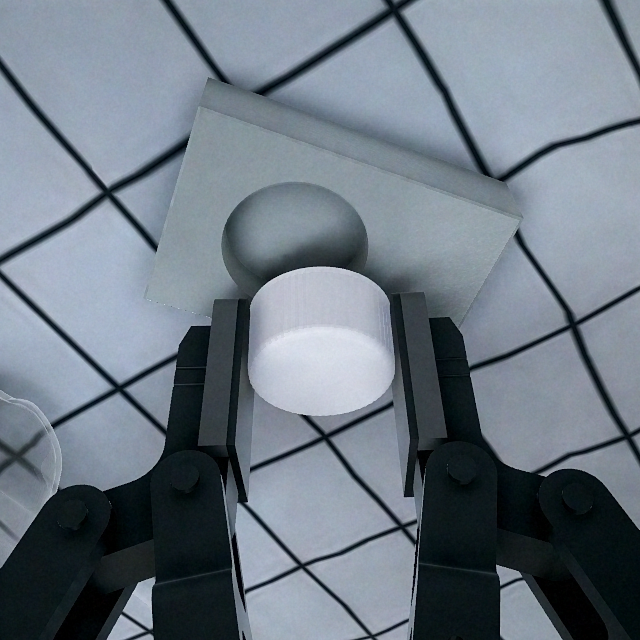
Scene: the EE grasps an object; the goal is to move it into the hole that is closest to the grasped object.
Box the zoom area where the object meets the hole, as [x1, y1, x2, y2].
[90, 110, 450, 470]
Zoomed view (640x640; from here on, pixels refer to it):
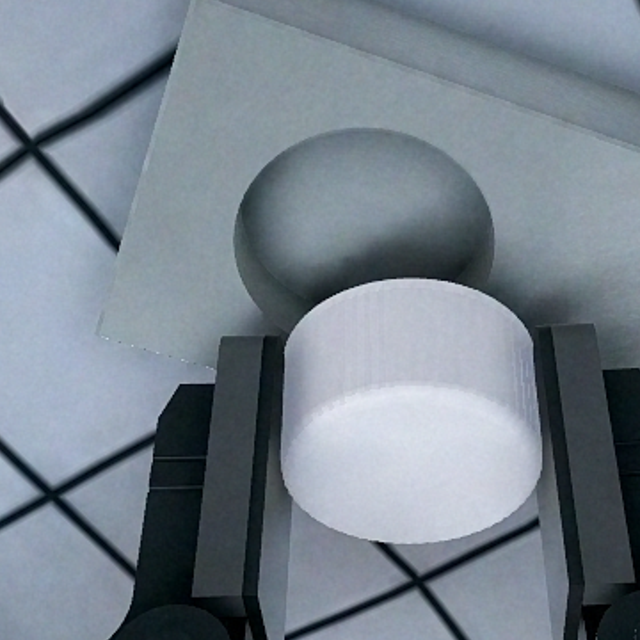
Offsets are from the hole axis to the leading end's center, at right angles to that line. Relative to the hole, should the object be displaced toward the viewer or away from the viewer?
Toward the viewer
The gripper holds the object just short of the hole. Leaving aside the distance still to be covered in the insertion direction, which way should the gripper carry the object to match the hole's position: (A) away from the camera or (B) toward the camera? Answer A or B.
B
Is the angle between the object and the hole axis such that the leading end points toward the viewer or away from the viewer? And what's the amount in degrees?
Toward, 14°
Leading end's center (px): (409, 365)
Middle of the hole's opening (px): (364, 247)
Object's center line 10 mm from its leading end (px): (410, 428)
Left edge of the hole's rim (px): (233, 248)
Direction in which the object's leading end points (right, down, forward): [-0.02, -0.76, 0.65]
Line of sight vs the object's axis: 49°
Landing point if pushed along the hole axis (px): (408, 333)
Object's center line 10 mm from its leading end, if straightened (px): (410, 413)
